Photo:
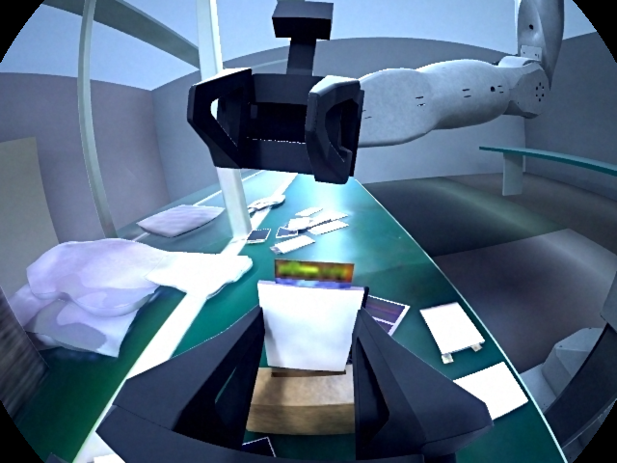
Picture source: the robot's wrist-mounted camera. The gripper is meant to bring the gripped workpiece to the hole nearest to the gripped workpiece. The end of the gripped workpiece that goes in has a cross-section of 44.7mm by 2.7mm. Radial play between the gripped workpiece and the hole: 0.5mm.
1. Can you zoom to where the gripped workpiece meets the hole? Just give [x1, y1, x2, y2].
[210, 240, 380, 410]
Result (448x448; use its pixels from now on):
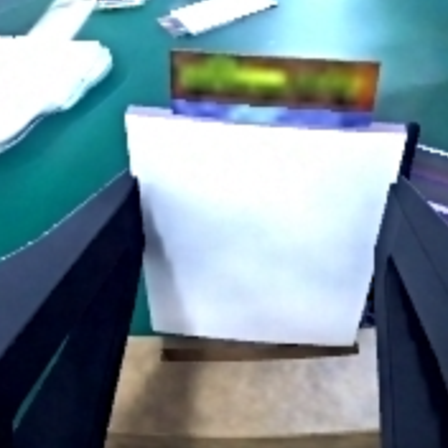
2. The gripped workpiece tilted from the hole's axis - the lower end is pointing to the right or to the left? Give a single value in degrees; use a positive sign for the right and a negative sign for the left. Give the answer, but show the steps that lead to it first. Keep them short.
Lower end at (252, 336)
50 mm back along its center line: (264, 183)
If it were straight, that would be at (208, 164)
The difference has a component of 48.6 px to the right
At about 5.78 px/mm, that's 48.6 / 5.78 = 8.4 mm
Its back end leans asin(8.4 / 50) = 10° that way, so its lower end points to the left
Final answer: -10
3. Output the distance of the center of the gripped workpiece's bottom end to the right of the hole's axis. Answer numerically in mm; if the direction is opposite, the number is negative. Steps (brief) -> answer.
Lower end at (252, 336), hole at (257, 354)
Gap along the axis ≈ 6.5 mm
Pushed straight in, it lands at (257, 353)
Its miss has a component of 0.1 px to the left
Scale that way ≈ 4.38 px/mm
Offset = 0.1 / 4.38 = 0.0 mm
Final answer: 0.0
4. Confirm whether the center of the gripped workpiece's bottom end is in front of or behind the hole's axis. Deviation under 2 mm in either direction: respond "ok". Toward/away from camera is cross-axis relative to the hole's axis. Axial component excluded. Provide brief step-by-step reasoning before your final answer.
Lower end at (252, 336), hole at (257, 354)
Gap along the axis ≈ 6.5 mm
Pushed straight in, it lands at (257, 353)
Its miss has a component of 1.2 px away from the viewer
Scale that way ≈ 3.31 px/mm
Offset = 1.2 / 3.31 = 0.4 mm
Final answer: ok
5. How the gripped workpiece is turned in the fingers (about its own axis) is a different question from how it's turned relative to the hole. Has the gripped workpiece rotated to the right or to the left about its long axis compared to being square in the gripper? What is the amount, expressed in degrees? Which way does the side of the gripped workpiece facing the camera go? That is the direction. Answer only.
0°
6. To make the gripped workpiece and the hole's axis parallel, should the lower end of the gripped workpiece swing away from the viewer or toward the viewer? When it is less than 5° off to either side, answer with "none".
Toward
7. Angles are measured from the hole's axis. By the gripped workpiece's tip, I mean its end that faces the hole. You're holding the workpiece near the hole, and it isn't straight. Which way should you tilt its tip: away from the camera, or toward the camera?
toward
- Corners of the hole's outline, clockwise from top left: (162, 348), (358, 341), (358, 354), (160, 360)
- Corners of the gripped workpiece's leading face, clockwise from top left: (154, 321), (352, 337), (352, 346), (152, 330)
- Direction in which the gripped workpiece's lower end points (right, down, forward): [-0.05, 0.90, 0.44]
